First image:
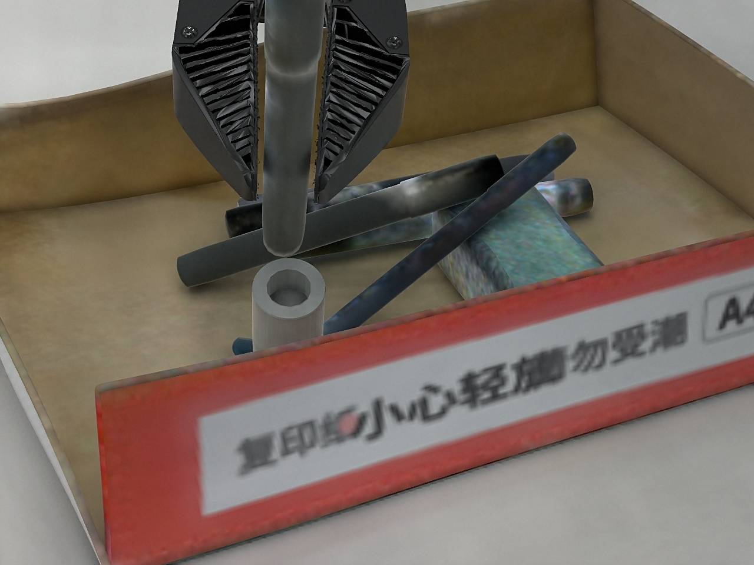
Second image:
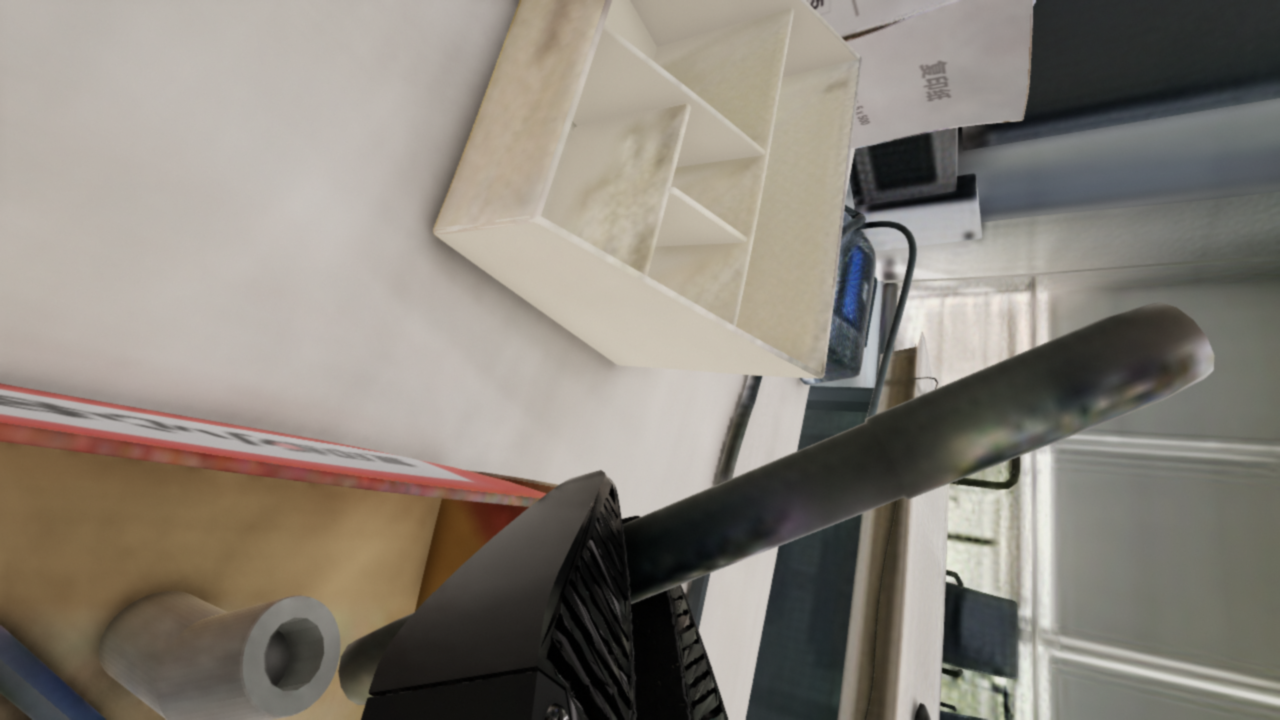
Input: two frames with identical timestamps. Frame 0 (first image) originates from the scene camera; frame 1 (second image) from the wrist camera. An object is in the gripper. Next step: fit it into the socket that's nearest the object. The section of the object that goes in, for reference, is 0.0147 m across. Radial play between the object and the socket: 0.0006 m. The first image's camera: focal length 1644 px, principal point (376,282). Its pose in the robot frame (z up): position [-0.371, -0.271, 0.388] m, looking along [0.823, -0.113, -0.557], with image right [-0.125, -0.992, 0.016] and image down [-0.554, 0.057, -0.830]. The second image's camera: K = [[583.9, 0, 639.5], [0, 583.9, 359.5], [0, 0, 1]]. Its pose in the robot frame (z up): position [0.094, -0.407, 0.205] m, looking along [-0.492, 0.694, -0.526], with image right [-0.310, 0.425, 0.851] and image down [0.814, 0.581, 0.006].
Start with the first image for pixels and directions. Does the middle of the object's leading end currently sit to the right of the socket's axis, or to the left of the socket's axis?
Left
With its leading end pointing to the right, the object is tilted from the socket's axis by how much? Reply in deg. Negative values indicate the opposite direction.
-1
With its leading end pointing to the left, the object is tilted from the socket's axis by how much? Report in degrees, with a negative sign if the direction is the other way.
1
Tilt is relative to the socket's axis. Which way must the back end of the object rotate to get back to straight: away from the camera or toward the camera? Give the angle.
Away from the camera, 9°
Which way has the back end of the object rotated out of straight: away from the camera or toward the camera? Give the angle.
Toward the camera, 9°
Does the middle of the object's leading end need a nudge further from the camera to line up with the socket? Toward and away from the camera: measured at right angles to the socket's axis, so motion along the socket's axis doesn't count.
No
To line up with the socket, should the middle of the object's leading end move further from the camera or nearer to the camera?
Nearer
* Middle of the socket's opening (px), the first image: (288,287)
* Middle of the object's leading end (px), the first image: (282,241)
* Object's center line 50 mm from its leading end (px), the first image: (286,172)
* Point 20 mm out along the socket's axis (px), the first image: (289,255)
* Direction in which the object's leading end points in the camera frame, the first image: [-0.07, 0.41, 0.91]
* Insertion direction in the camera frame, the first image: [-0.06, 0.55, 0.83]
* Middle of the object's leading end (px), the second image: (357,673)
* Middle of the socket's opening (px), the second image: (295,653)
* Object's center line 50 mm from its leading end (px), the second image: (551,594)
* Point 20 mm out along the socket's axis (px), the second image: (360,639)
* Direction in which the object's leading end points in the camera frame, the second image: [-0.89, 0.42, 0.18]
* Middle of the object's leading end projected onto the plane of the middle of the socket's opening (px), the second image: (292,685)
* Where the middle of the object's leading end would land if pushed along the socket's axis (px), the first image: (281,272)
